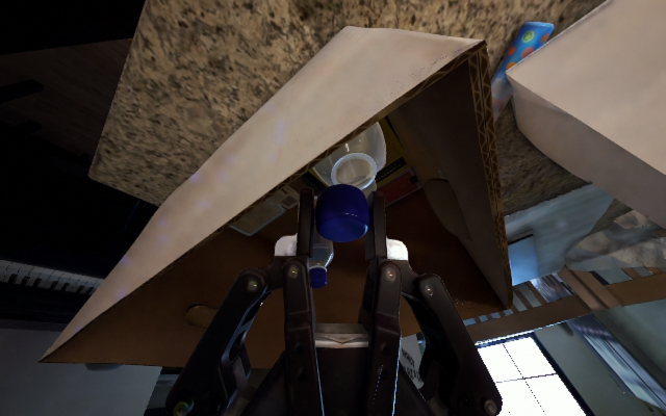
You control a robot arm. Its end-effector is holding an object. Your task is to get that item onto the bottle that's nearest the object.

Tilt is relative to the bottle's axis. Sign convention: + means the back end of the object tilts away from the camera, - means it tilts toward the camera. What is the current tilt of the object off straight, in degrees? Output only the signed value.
+5

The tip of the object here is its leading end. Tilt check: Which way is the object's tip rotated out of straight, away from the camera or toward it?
The tip is rotated 5° toward the camera.

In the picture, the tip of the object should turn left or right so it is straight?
left

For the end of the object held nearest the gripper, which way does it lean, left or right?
left

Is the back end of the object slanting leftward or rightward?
It slants leftward.

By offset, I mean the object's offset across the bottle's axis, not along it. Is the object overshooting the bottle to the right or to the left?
left

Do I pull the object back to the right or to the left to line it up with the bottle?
right
